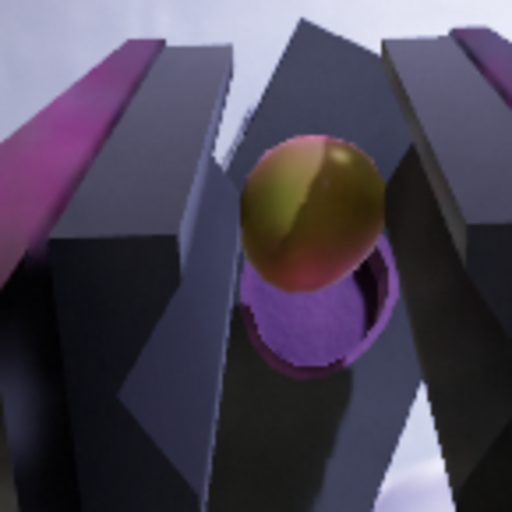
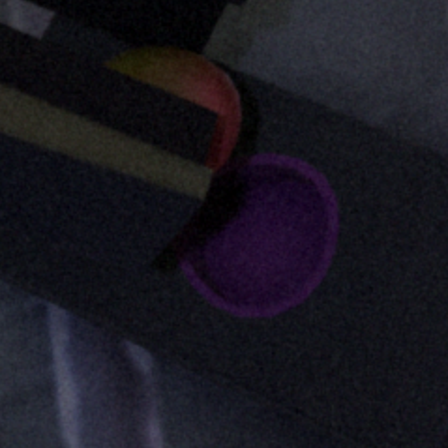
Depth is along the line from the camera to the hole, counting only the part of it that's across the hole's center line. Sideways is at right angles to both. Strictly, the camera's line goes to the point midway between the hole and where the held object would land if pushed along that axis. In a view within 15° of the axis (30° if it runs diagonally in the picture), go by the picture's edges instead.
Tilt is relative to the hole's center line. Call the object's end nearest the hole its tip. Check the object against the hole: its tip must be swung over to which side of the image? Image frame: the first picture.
Left
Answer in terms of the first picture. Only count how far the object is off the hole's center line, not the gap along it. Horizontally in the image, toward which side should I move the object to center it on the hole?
The right.
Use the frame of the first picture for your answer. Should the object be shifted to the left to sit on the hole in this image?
No
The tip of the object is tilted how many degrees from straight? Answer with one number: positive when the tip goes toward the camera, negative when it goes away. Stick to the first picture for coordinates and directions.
+8°
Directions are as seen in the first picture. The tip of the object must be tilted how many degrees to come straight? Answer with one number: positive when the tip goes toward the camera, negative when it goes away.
-8°
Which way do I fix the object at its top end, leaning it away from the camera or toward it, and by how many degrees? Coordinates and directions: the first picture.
Toward the camera, 8°
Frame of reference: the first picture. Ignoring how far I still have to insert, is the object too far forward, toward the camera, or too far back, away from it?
It's too far forward.
